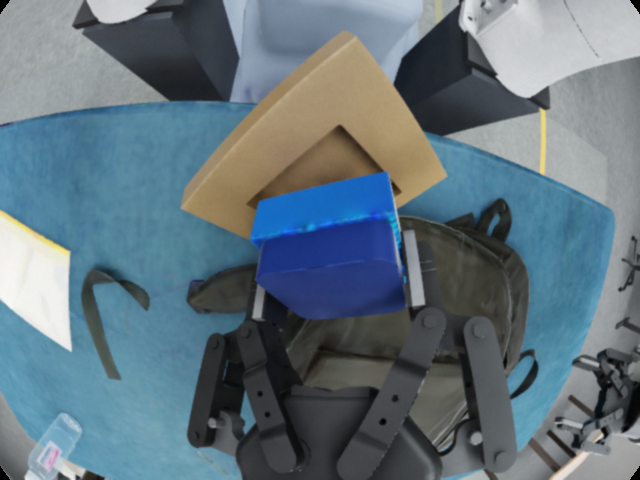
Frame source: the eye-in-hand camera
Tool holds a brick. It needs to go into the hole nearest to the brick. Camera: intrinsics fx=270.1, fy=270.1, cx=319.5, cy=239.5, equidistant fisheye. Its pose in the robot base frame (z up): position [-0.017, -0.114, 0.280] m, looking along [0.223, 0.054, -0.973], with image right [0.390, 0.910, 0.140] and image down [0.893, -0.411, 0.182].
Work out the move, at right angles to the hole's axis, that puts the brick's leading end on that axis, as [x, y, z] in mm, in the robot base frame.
[-0.3, -0.6, 0.1]

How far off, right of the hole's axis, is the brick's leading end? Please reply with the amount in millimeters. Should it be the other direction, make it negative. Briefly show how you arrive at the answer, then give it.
Leading end at x=339, y=225, hole at x=328, y=196
Gap along the axis ≈ 22.4 mm
Pushed straight in, it lands at x=330, y=196
Its miss has a component of 1.1 px right
Scale that way ≈ 1.71 px/mm
Offset = 1.1 / 1.71 = 0.6 mm
Final answer: 0.6

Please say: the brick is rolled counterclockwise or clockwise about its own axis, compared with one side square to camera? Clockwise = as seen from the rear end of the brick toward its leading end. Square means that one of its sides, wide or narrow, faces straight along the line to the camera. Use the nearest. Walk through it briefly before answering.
Across its leading end, its midline runs from x=286, y=235 to x=397, y=215
Square to the camera, that would run from x=280, y=225 to x=397, y=226
So it's rolled about 18° counterclockwise
Final answer: counterclockwise

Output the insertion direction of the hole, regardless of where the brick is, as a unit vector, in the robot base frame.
[-0.66, 0.18, -0.73]

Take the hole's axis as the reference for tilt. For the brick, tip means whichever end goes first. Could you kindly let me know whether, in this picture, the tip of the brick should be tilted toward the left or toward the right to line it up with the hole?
The tip should be tilted toward the left.

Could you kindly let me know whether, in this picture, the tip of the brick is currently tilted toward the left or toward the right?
The tip is tilted toward the right.

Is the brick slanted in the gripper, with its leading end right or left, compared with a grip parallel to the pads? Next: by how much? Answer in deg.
0°

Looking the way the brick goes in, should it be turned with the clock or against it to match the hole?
Against it

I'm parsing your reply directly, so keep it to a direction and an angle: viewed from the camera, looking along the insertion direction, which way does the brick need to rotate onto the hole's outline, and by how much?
counterclockwise 19°

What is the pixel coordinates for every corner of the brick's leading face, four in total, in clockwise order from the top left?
x=258, y=200, x=387, y=169, x=404, y=247, x=307, y=262

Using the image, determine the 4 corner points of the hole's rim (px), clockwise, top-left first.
x=245, y=204, x=339, y=123, x=402, y=192, x=321, y=245

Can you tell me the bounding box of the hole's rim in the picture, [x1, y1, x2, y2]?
[245, 123, 402, 245]

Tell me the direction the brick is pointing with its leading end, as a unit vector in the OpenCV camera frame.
[0.05, -0.83, 0.56]

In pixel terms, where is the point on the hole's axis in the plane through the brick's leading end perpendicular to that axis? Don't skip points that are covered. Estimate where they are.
x=337, y=225
